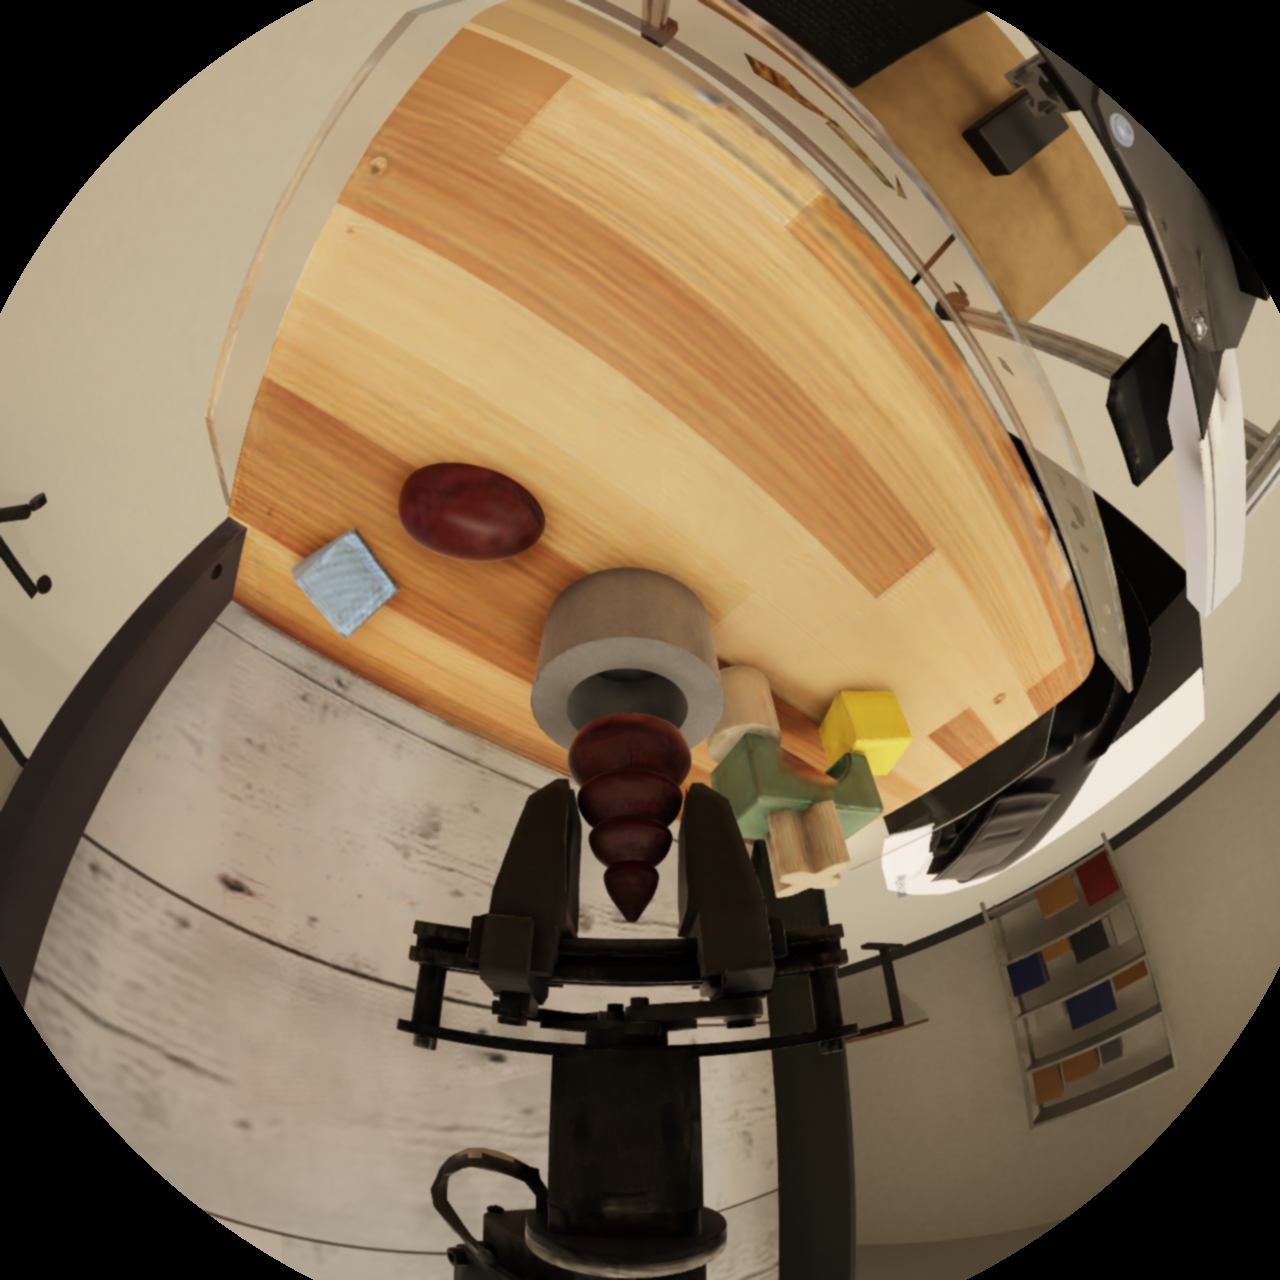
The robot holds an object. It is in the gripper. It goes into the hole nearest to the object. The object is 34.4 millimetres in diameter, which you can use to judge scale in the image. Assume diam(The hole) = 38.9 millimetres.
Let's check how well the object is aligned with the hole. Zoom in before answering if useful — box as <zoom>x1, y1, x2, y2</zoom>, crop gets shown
<zoom>400, 490, 930, 1020</zoom>
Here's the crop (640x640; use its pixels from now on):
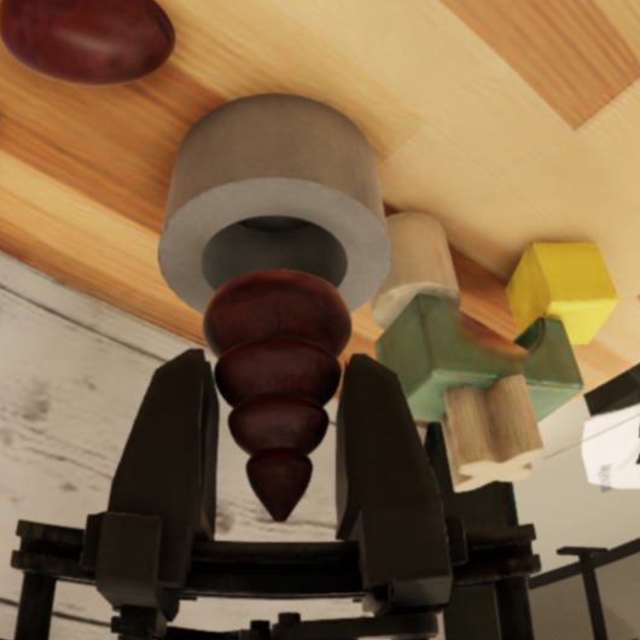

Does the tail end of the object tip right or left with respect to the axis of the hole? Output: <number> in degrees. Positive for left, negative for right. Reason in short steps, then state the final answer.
Leading end at (276, 302)
50 mm back along its center line: (280, 510)
If it were straight, that would be at (276, 505)
The difference has a component of 3.8 px right
At about 5.19 px/mm, that's 3.8 / 5.19 = 0.7 mm
Its tail end leans asin(0.7 / 50) = 1° that way, so its leading end points left
Final answer: -1

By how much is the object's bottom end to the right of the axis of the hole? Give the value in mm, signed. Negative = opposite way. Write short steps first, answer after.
Leading end at (276, 302), hole at (274, 267)
Gap along the axis ≈ 16.9 mm
Pushed straight in, it lands at (276, 249)
Its miss has a component of 2.6 px right
Scale that way ≈ 3.84 px/mm
Offset = 2.6 / 3.84 = 0.7 mm
Final answer: 0.7

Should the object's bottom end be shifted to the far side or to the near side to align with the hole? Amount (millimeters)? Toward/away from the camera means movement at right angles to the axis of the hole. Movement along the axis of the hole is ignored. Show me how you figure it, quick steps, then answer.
Leading end at (276, 302), hole at (274, 267)
Gap along the axis ≈ 16.9 mm
Pushed straight in, it lands at (276, 249)
Its miss has a component of 18.3 px to the near side
Scale that way ≈ 2.52 px/mm
Offset = 18.3 / 2.52 = 7.3 mm
Final answer: 7.3 mm to the far side

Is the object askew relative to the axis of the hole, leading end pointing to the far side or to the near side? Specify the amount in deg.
4° to the near side

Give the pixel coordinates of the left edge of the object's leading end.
(212, 302)

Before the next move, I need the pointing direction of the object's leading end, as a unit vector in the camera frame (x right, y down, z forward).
[-0.02, -0.71, 0.70]
